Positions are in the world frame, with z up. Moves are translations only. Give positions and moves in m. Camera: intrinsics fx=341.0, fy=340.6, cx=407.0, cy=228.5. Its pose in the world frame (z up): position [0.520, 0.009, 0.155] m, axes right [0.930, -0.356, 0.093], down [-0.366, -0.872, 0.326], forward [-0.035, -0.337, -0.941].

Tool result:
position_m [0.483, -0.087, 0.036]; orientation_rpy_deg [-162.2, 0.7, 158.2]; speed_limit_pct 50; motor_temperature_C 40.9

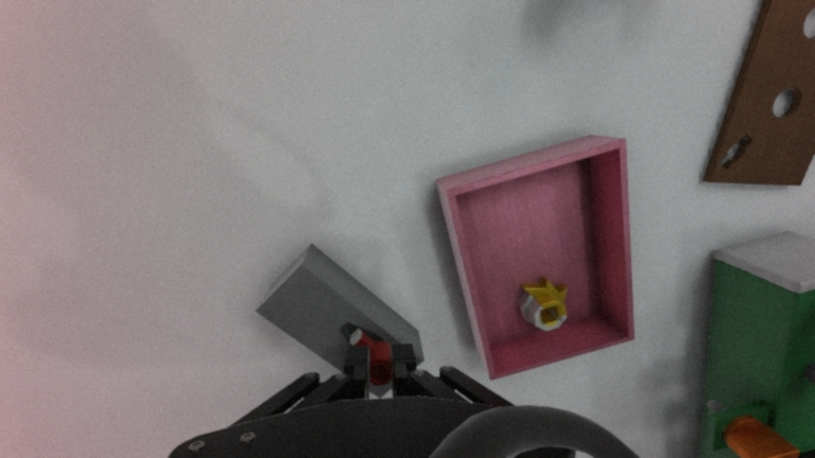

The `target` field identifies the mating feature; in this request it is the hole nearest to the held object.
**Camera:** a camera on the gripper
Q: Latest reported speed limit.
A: 50%

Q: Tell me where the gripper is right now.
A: [0.483, -0.087, 0.036]

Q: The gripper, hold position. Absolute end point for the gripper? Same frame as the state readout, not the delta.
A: [0.483, -0.087, 0.036]
